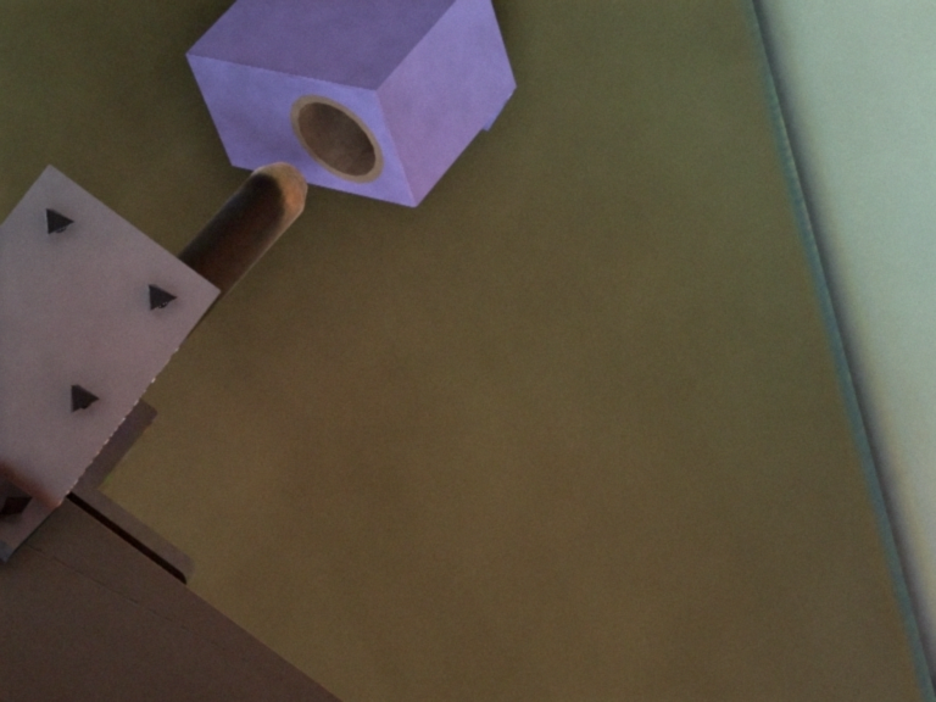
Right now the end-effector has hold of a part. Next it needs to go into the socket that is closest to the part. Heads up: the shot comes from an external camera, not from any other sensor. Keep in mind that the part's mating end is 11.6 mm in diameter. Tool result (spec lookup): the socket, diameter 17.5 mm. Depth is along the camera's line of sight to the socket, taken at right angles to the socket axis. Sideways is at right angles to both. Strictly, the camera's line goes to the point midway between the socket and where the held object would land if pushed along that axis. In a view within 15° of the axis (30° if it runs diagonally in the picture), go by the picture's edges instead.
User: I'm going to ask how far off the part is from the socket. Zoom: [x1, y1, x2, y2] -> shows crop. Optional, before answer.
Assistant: [130, 10, 430, 310]
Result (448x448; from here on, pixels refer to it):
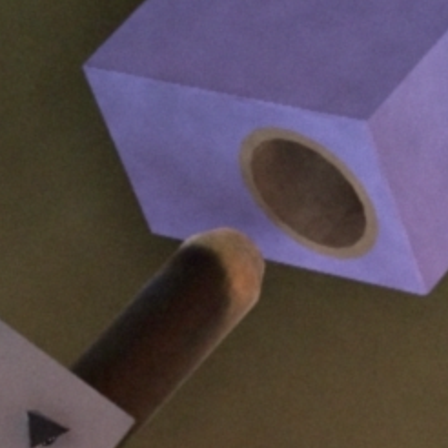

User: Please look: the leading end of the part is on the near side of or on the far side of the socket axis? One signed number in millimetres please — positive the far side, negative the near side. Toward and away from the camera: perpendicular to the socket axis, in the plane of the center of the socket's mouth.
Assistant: 5.3

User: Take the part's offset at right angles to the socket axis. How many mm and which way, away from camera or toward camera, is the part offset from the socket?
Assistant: 5.3 mm away from the camera.
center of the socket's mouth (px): x=308, y=194
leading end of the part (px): x=239, y=251
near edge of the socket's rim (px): x=334, y=164
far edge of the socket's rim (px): x=282, y=222
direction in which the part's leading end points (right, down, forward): [0.53, -0.66, 0.53]
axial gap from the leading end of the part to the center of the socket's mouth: 9.7 mm
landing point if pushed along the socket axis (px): x=283, y=202
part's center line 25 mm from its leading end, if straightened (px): x=122, y=382
